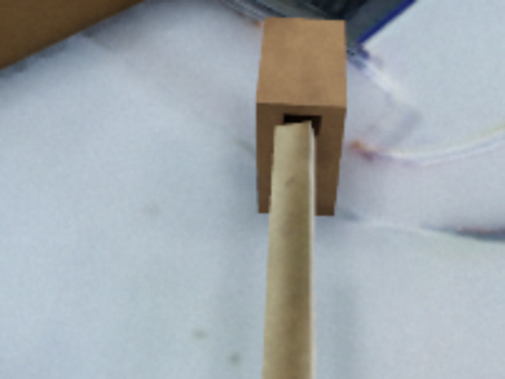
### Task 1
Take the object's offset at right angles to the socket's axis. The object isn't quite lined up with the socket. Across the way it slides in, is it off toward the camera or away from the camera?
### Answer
toward
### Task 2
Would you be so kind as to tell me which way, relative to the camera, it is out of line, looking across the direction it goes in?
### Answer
Toward the camera
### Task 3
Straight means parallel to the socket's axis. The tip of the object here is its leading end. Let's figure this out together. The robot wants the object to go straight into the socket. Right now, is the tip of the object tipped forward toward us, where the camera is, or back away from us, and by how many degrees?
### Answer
Back away from us, 3 degrees.
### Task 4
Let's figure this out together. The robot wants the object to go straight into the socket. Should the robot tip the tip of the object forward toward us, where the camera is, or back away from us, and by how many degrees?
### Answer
Forward toward us, 3 degrees.
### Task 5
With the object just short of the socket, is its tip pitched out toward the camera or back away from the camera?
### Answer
Back away from the camera
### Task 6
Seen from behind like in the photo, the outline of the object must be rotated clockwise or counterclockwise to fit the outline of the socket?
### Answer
clockwise
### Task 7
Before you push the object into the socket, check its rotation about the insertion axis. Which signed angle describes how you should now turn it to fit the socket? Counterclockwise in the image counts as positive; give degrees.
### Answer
-15°
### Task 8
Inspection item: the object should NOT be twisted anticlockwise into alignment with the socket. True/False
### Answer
True
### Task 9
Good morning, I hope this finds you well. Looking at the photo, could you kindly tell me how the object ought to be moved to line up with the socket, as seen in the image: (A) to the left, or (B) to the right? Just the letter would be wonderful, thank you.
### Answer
B
